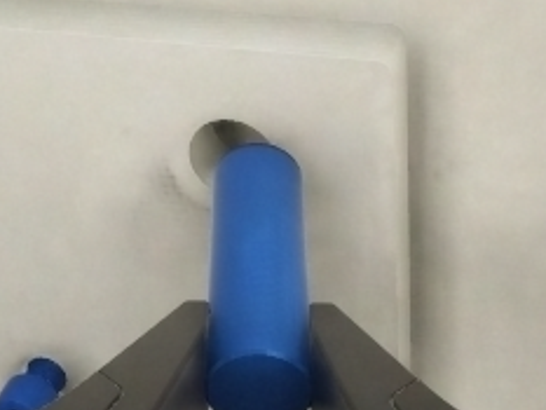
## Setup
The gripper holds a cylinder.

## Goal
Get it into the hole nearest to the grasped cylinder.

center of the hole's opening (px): [232, 160]
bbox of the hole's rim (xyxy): [189, 120, 276, 199]
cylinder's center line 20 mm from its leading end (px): [258, 254]
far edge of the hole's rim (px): [217, 193]
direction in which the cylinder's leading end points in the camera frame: [0.06, -0.42, 0.90]
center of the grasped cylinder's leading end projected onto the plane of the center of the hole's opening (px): [263, 164]

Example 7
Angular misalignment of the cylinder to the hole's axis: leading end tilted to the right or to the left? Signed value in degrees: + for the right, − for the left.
-15

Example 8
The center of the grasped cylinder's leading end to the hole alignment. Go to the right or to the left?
left

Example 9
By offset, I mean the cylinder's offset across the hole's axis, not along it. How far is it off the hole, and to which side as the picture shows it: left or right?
5.4 mm to the right

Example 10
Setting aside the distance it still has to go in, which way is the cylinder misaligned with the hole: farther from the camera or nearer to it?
Nearer

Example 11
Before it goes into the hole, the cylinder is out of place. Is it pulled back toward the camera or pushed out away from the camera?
Pulled back

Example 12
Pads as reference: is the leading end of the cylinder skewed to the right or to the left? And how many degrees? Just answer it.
1 degree left
